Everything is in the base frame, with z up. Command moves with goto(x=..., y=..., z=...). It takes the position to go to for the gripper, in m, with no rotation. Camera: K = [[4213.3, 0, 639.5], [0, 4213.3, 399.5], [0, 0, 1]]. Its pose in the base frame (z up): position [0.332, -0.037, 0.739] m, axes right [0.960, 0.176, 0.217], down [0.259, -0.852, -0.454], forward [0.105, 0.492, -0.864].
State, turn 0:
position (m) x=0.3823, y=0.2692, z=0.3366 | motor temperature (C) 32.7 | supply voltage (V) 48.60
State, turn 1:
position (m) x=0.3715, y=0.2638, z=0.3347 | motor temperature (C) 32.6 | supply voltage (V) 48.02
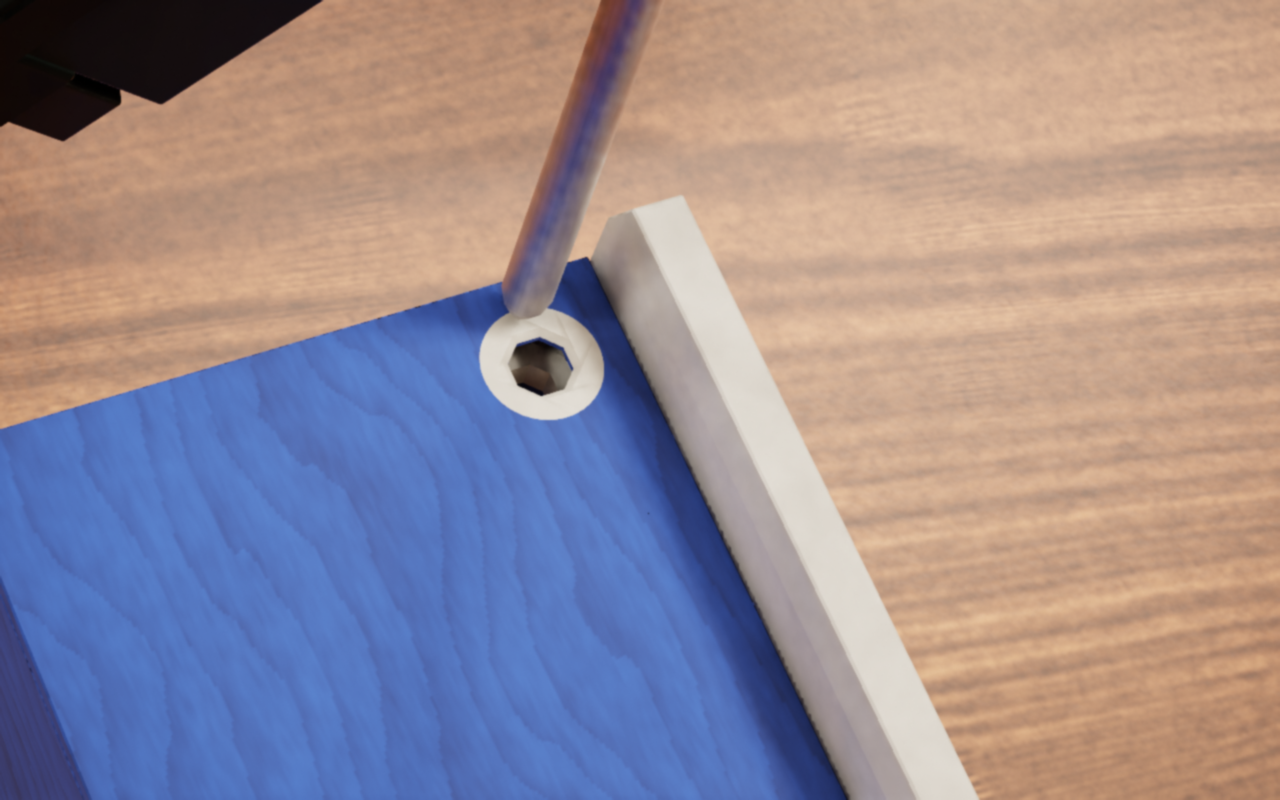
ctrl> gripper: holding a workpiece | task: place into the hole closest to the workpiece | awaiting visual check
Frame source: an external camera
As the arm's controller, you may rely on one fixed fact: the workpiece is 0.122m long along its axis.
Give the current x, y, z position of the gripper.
x=0.3715, y=0.2638, z=0.3347

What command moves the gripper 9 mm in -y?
goto(x=0.3715, y=0.2548, z=0.3347)

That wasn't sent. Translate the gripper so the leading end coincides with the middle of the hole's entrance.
goto(x=0.3762, y=0.2571, z=0.3333)

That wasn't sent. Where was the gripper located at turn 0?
x=0.3823, y=0.2692, z=0.3366
